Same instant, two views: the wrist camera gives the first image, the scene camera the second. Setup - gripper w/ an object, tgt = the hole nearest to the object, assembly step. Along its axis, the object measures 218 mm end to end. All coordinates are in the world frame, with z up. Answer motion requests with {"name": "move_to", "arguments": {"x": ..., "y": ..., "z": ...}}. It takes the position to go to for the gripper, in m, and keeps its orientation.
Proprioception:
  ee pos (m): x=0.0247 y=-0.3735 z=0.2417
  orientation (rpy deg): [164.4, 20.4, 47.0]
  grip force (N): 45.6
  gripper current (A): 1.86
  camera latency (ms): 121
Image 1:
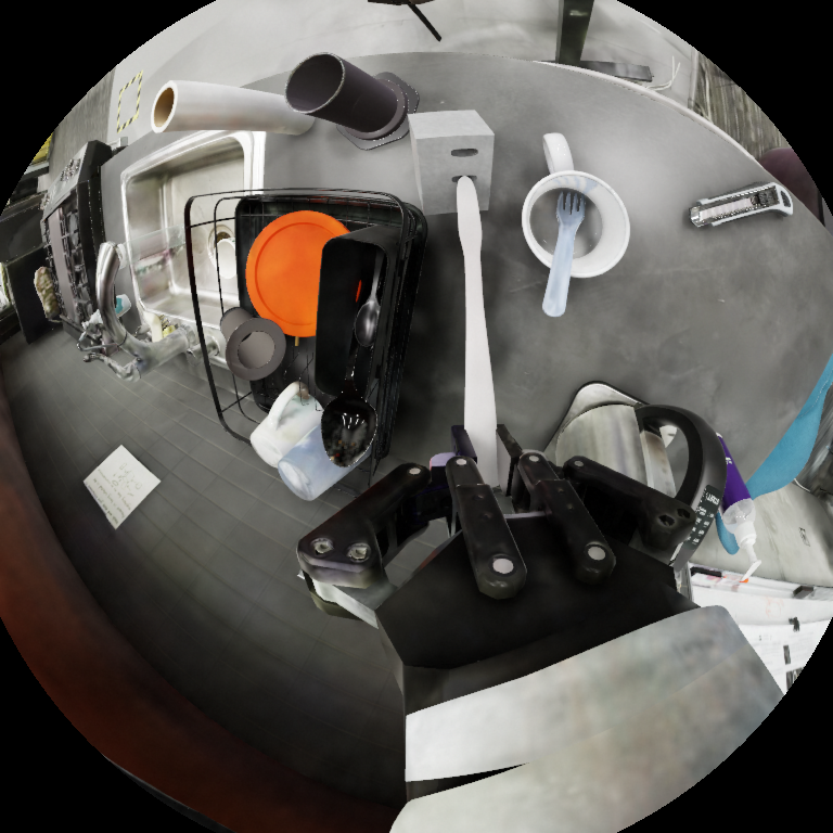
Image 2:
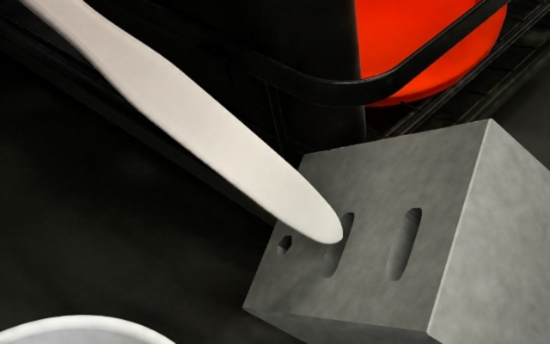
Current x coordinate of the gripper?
0.0247 m
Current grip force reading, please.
45.6 N
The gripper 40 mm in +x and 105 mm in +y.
{"name": "move_to", "arguments": {"x": 0.0647, "y": -0.2685, "z": 0.2417}}
